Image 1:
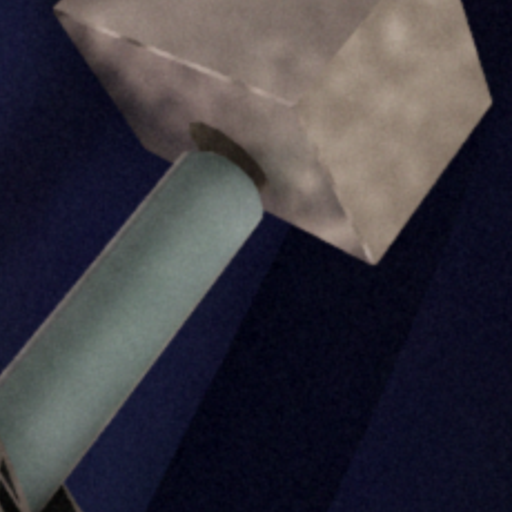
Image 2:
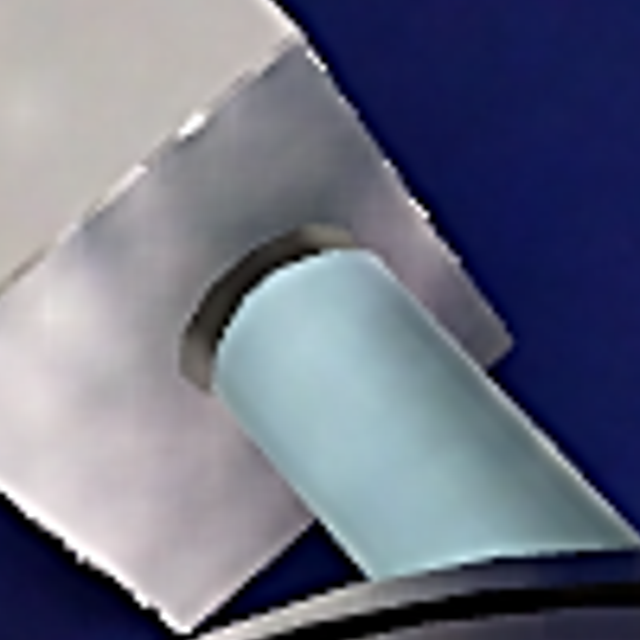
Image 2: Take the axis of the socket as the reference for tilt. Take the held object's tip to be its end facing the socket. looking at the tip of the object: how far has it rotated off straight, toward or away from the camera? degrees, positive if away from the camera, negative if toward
+2°
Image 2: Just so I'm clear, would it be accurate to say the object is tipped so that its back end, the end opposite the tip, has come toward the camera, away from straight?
Yes
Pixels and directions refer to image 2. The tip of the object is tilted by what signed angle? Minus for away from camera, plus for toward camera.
-2°
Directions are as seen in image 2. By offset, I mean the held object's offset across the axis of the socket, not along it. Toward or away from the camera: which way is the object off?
Toward the camera
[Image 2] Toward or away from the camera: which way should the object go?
Away from the camera
